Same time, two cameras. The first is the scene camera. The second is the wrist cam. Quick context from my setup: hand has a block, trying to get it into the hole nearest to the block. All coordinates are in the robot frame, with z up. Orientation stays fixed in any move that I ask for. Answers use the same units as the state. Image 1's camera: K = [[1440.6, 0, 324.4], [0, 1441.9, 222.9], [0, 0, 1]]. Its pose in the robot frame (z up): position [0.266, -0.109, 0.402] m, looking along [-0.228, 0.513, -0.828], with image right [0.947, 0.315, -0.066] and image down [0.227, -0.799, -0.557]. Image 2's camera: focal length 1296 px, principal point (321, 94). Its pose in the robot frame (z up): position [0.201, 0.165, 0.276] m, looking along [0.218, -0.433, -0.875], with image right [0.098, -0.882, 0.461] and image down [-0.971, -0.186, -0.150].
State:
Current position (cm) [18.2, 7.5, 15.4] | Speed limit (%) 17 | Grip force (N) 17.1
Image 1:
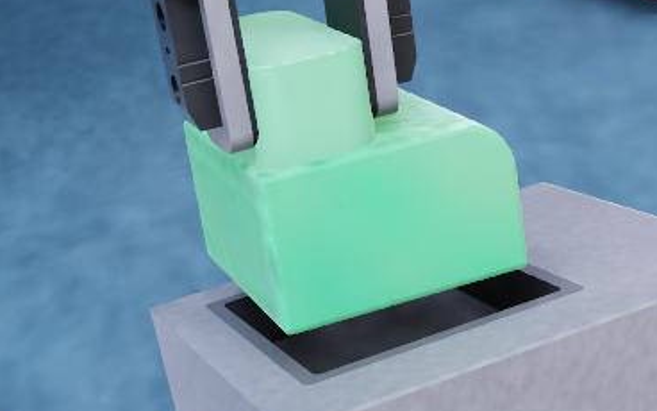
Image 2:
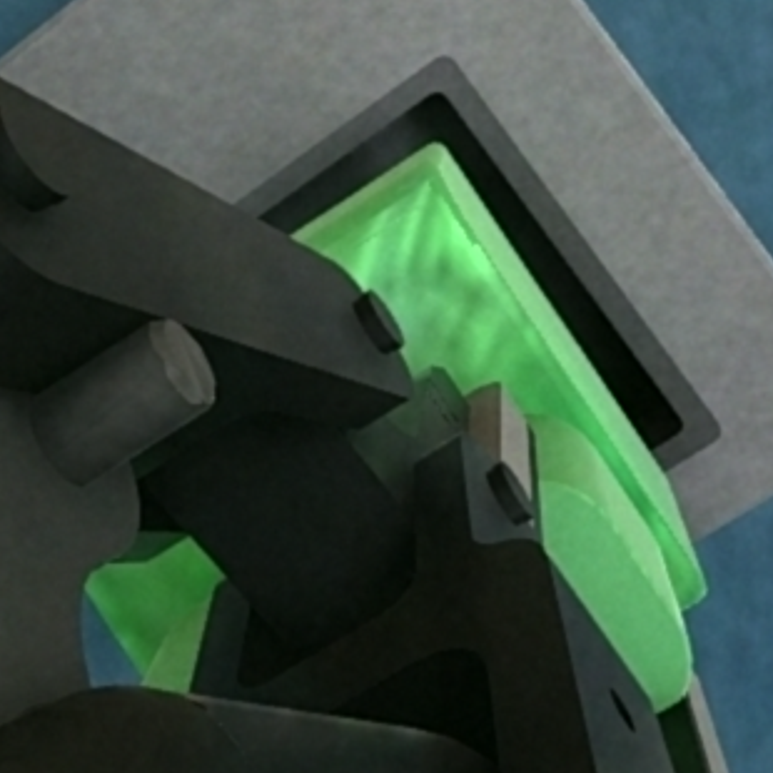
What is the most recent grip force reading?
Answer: 17.1 N
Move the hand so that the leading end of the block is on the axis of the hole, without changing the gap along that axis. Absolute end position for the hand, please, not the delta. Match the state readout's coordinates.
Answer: [18.6, 7.5, 15.5]
